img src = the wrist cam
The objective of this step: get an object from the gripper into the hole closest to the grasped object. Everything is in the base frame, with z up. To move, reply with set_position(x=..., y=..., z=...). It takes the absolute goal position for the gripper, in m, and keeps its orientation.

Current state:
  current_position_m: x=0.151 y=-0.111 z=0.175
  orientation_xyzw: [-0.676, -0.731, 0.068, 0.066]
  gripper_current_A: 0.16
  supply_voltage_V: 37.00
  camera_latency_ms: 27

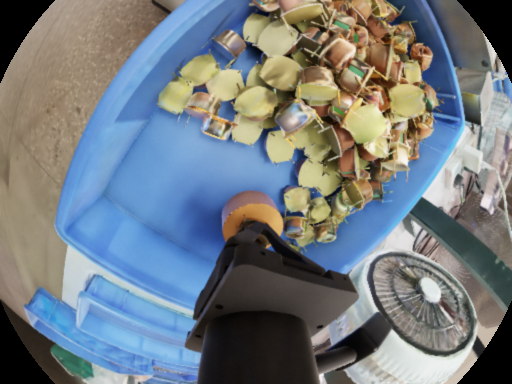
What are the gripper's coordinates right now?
x=0.151 y=-0.111 z=0.175
